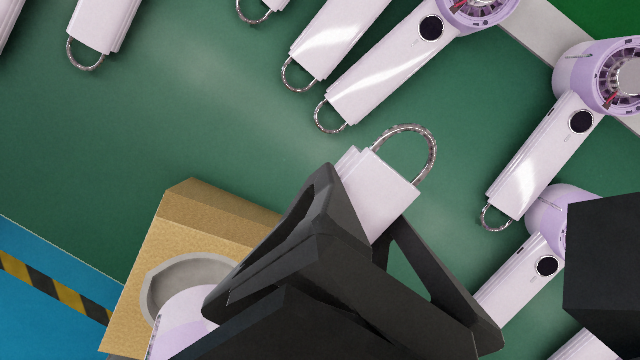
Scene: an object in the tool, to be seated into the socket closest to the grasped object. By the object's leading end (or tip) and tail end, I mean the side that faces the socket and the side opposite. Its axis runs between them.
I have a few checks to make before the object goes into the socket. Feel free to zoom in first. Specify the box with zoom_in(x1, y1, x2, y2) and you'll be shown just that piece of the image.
zoom_in(140, 120, 380, 360)
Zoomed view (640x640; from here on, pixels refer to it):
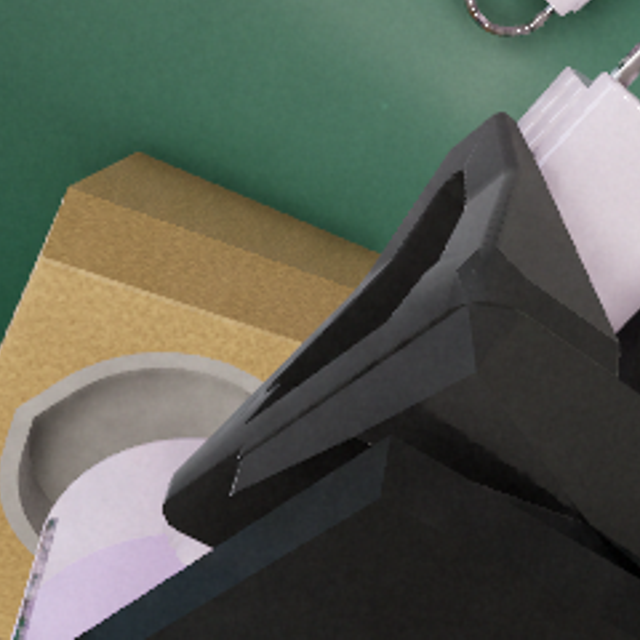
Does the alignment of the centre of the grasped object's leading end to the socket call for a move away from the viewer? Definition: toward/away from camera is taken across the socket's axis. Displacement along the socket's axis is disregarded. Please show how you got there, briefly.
Leading end at (189, 546), socket at (159, 480)
Gap along the axis ≈ 34.8 mm
Pushed straight in, it lands at (197, 449)
Its miss has a component of 32.0 px toward the viewer
Scale that way ≈ 3.16 px/mm
Offset = 32.0 / 3.16 = 10.1 mm
Final answer: yes
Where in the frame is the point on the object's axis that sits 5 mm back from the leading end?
(187, 563)
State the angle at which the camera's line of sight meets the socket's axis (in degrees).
39
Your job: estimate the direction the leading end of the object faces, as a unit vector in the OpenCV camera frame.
[-0.17, -0.40, 0.90]
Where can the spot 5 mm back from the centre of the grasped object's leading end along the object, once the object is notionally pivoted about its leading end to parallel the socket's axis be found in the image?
(187, 562)
